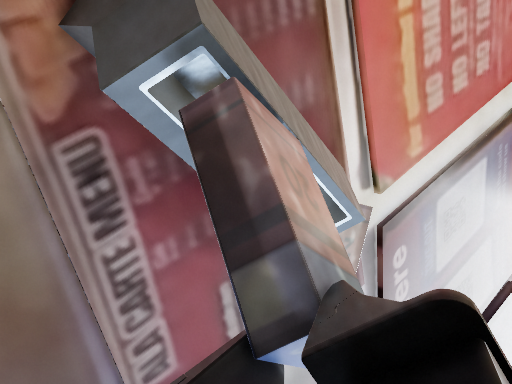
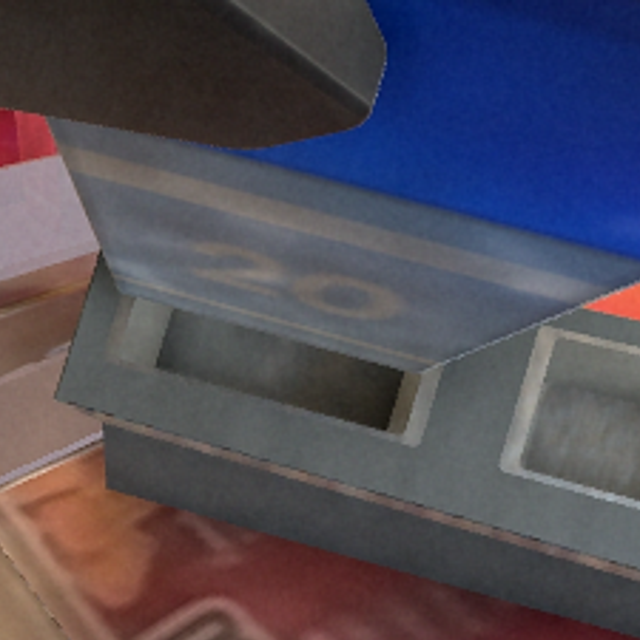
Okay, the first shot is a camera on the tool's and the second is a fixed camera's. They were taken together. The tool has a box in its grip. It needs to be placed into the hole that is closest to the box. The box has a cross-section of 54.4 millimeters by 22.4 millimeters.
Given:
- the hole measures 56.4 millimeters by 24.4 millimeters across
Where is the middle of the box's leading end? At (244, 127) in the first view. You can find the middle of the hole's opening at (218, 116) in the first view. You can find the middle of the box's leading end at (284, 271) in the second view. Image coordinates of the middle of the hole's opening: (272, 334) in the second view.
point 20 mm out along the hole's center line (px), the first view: (229, 154)
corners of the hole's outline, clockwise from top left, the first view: (146, 90), (203, 52), (279, 139), (229, 168)
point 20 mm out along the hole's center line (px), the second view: (269, 302)
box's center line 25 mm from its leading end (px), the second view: (310, 217)
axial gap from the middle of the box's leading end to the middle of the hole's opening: 12.0 mm
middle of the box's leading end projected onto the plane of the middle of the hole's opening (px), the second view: (285, 293)
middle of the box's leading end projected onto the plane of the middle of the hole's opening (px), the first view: (236, 105)
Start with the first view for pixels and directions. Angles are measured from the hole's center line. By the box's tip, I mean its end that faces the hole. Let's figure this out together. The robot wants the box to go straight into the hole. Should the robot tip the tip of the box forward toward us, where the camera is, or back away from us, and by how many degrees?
Back away from us, 9 degrees.
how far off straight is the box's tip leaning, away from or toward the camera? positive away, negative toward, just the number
-9°
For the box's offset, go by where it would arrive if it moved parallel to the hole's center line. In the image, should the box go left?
Yes
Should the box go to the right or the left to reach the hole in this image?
The left
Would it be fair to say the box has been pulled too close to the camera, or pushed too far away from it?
pulled
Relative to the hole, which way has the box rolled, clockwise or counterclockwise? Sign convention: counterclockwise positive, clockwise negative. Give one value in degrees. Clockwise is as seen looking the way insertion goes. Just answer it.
+1
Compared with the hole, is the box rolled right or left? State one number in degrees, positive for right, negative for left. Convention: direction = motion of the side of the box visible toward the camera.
-1
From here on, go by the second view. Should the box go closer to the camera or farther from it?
Closer
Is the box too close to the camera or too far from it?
Too far
